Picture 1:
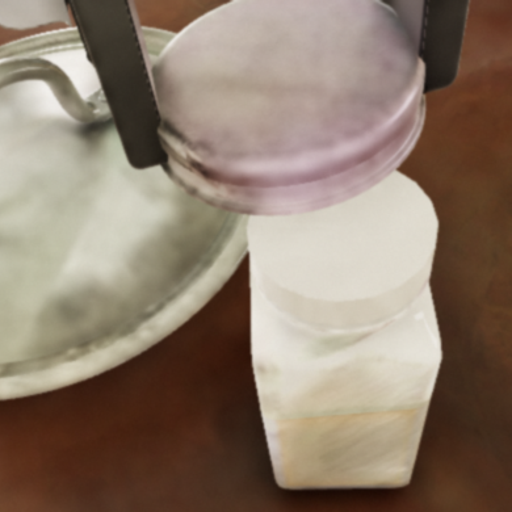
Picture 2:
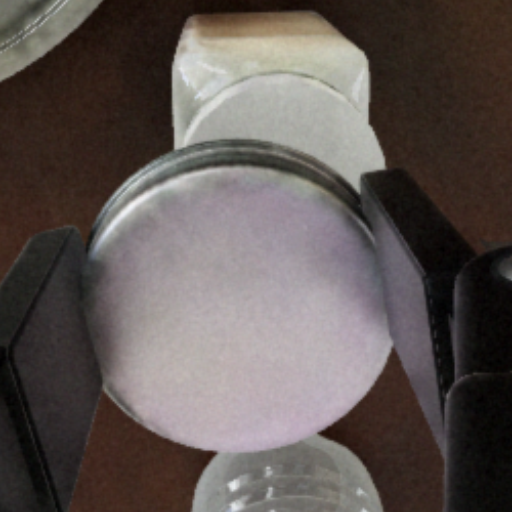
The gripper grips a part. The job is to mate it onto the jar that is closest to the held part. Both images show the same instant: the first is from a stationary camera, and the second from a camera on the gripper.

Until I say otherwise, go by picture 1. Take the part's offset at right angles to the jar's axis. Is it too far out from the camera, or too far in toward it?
Too far in toward the camera, 4.0 mm.
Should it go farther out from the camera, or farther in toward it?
Farther out from the camera, 4.0 mm.
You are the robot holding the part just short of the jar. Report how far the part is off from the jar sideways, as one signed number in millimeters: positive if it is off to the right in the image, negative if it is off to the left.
-9.6 mm
